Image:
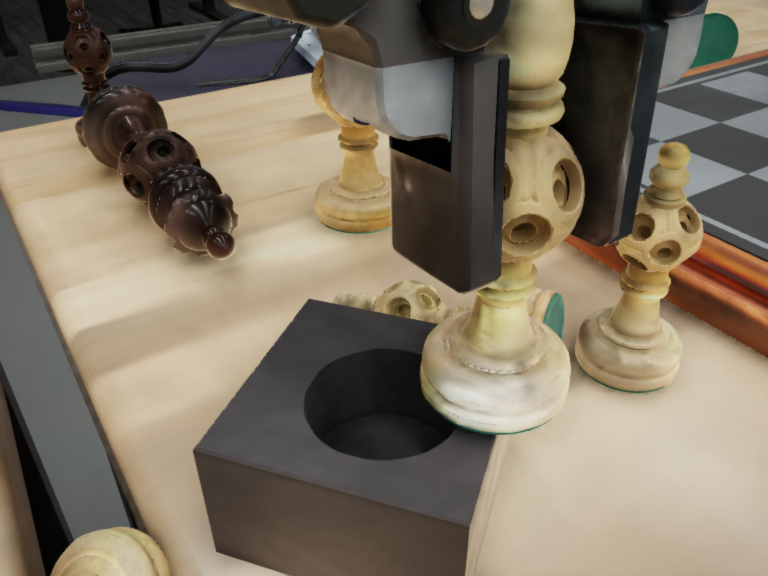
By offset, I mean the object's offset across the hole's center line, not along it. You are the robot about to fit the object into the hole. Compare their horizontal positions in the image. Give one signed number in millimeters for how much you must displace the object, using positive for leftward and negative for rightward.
+22.4 mm

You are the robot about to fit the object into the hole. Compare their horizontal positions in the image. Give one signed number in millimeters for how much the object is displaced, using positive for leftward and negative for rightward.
-22.4 mm

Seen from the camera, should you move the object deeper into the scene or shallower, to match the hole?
Shallower
